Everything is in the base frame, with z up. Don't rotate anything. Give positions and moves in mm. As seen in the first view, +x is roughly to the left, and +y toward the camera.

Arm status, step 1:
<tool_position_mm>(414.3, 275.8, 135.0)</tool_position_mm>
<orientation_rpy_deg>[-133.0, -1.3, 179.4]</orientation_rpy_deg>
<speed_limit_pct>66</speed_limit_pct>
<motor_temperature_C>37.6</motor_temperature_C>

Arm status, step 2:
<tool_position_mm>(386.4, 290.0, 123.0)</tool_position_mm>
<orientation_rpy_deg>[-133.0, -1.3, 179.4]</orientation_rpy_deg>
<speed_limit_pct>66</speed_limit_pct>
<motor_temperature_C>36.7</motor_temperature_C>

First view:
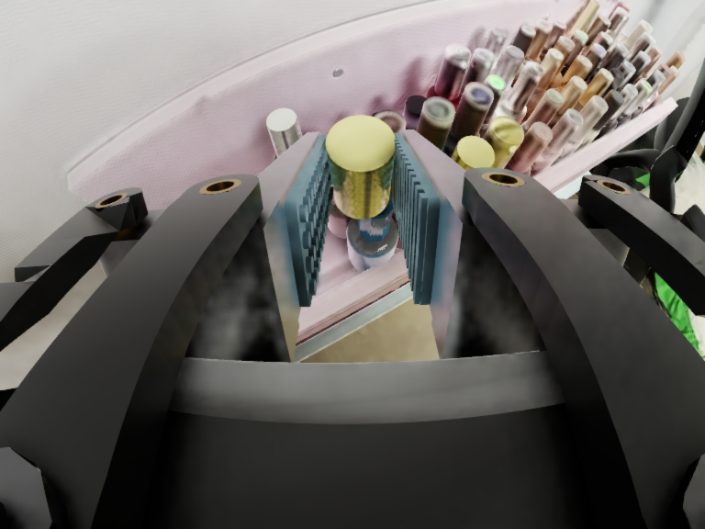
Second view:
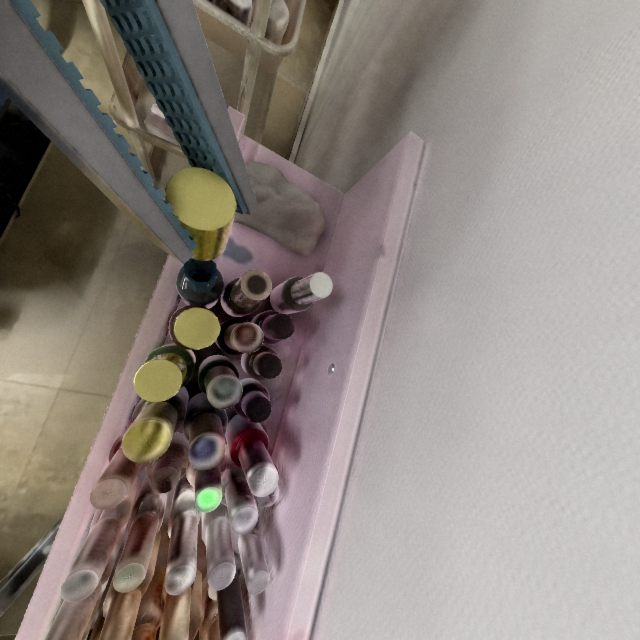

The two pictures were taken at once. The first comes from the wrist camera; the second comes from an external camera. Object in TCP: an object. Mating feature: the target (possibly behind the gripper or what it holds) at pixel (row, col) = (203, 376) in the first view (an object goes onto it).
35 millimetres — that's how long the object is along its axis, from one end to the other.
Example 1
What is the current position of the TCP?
(386.4, 290.0, 123.0)
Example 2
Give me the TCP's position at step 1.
(414.3, 275.8, 135.0)
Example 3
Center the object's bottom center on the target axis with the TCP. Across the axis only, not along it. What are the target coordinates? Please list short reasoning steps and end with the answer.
Now at (386.4, 290.0, 123.0)
Move by (-6.9, -6.5, 0.0)
x: 386.4 - 6.9 = 379.5
y: 290.0 - 6.5 = 283.5
z: 123.0 + 0.0 = 123.0
Answer: (379.5, 283.5, 123.0)
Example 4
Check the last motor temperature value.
36.7 C
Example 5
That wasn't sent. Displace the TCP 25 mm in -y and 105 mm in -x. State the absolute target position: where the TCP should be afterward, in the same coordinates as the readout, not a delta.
(281.4, 265.0, 123.0)
